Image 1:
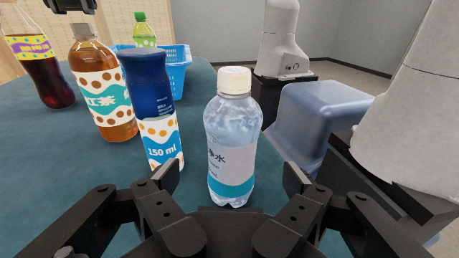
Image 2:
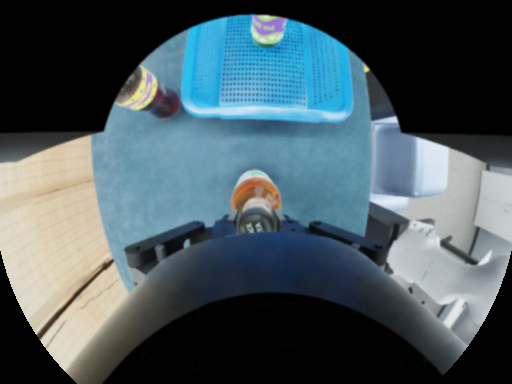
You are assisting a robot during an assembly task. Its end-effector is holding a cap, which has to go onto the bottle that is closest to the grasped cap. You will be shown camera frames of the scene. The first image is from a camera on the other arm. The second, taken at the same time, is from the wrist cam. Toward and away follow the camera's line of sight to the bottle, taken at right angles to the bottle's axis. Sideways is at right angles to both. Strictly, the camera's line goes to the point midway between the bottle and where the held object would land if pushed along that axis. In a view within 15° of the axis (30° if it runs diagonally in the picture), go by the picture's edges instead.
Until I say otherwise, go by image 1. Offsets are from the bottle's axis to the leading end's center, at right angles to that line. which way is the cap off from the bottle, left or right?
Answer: left
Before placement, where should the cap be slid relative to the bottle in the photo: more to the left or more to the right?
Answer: It should be slid more to the right.
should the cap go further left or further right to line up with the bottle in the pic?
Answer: further right
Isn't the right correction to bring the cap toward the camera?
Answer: Yes
